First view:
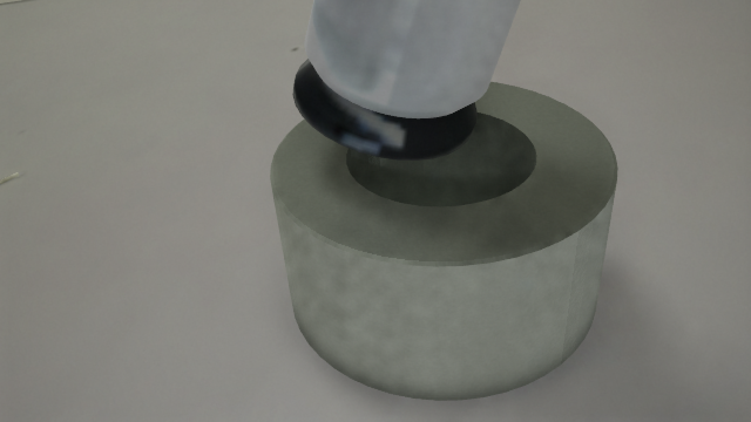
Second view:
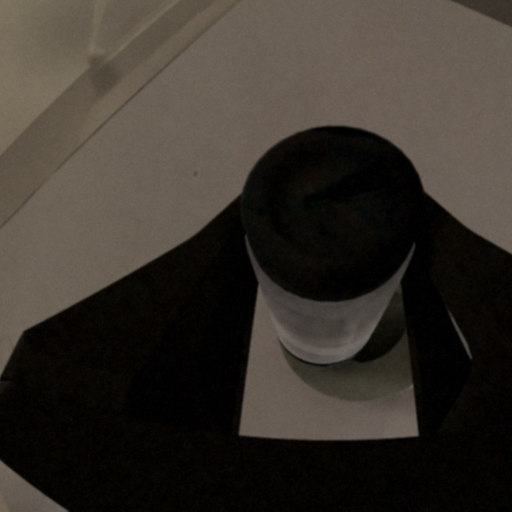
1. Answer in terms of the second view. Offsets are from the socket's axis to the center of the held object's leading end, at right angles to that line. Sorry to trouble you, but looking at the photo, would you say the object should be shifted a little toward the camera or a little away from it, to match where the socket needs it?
toward
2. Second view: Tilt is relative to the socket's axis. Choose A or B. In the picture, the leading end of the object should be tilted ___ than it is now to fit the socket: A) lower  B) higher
B
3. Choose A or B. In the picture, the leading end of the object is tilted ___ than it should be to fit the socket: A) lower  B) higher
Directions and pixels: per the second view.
A
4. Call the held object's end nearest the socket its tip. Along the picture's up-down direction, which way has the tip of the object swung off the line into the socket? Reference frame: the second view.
Downward
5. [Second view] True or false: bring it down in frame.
False
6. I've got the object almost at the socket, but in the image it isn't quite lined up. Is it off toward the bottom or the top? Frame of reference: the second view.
bottom
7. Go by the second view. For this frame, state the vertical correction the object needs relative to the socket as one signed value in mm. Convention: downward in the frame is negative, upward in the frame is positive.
+8.2 mm
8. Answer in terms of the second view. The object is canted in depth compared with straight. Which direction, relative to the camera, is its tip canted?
Away from the camera
